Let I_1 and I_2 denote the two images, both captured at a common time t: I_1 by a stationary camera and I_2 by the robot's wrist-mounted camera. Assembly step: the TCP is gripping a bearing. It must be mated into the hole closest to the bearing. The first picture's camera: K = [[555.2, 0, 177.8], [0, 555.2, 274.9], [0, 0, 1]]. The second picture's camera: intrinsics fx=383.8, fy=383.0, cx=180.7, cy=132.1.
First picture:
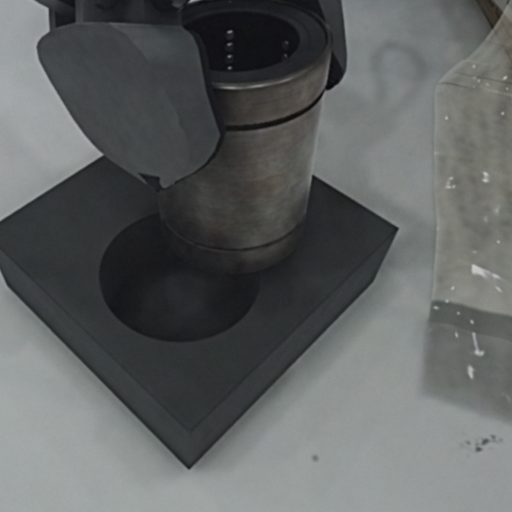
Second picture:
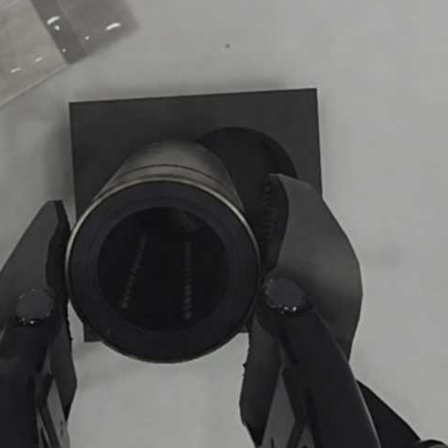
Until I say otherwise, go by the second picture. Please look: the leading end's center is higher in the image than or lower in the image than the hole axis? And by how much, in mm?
2.1 mm lower
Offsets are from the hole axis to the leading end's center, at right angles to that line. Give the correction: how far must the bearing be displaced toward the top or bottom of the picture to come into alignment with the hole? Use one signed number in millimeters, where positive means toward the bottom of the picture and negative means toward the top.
-2.1 mm
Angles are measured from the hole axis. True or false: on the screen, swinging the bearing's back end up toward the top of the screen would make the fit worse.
False
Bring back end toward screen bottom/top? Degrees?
Toward screen top, 6°
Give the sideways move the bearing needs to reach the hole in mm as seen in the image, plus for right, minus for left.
+27.3 mm
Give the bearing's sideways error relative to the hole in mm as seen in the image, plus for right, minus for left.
-27.3 mm
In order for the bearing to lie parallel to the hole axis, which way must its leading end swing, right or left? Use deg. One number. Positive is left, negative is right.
1
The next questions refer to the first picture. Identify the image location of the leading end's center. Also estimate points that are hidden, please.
[231, 221]
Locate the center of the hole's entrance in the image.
[179, 270]
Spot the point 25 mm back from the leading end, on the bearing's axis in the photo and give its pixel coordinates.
[232, 167]
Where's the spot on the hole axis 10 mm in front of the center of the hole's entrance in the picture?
[179, 253]
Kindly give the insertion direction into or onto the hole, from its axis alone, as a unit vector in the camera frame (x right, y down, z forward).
[0.01, 0.58, 0.81]
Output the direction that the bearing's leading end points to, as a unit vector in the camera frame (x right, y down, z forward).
[0.06, 0.65, 0.76]
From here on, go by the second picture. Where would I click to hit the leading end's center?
[173, 196]
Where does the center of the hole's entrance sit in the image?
[234, 190]
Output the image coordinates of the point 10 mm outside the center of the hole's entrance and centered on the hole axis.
[238, 194]
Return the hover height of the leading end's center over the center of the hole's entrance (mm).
3.5
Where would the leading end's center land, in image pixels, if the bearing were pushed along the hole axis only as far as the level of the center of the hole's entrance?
[173, 194]
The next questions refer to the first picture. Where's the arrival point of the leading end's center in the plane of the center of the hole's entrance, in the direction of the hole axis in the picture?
[231, 227]
